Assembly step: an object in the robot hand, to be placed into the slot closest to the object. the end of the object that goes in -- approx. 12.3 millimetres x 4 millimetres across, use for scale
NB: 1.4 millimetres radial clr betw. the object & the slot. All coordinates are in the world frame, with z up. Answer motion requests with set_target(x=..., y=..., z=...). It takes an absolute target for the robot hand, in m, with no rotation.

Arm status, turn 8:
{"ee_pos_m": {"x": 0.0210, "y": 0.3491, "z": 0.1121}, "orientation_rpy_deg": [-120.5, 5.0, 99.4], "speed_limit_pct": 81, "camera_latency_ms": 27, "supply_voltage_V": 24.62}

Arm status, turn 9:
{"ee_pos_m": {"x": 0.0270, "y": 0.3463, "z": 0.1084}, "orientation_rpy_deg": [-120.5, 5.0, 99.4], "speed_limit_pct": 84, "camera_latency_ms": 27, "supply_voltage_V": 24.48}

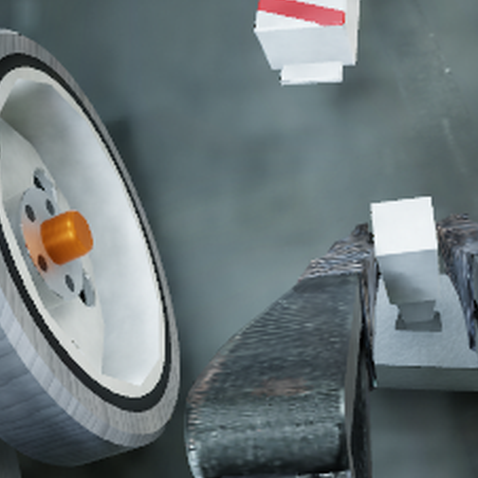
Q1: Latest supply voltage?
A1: 24.48 V

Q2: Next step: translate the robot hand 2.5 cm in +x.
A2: set_target(x=0.0520, y=0.3463, z=0.1084)
